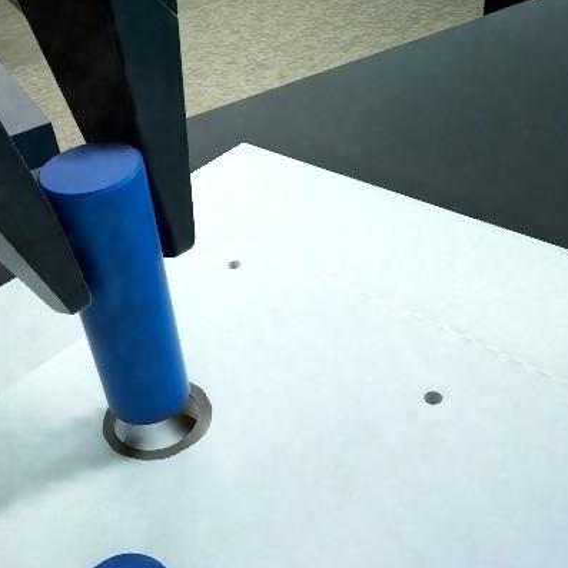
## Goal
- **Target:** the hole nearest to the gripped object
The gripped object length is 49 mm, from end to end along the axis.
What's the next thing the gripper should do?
It's lined up and straight, so slide it straight in.
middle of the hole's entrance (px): (156, 416)
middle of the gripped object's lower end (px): (149, 394)
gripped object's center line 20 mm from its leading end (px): (128, 316)
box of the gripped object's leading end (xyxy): [108, 365, 190, 427]
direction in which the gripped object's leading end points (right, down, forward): [0.15, 0.73, 0.67]
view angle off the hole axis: 44°
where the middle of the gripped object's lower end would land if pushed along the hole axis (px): (155, 416)
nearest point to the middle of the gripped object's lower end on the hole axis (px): (150, 395)
